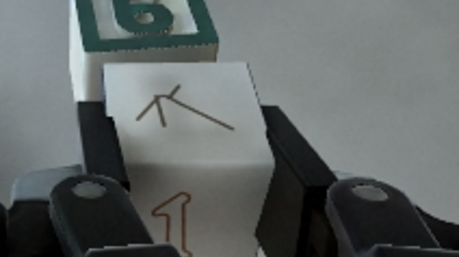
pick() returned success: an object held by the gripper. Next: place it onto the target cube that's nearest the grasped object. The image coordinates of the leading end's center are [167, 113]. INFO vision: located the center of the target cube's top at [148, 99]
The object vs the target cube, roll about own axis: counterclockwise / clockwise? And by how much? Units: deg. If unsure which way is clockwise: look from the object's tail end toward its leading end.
Clockwise, 1°

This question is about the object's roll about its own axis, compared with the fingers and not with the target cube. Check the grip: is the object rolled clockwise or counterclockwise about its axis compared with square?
Counterclockwise

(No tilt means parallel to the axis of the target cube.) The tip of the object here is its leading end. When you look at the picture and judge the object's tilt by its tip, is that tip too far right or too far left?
The tip is too far right.

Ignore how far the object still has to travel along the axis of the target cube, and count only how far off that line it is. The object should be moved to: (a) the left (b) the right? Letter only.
a

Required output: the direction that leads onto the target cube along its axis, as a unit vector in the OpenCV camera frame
[-0.07, -0.65, 0.76]

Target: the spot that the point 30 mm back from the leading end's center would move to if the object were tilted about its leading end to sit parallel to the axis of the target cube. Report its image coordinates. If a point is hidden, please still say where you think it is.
[198, 224]

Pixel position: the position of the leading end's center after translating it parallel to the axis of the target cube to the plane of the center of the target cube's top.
[162, 96]

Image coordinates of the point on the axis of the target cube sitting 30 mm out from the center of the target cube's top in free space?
[175, 204]

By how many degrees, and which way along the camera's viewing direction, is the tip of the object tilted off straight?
4° away from the camera
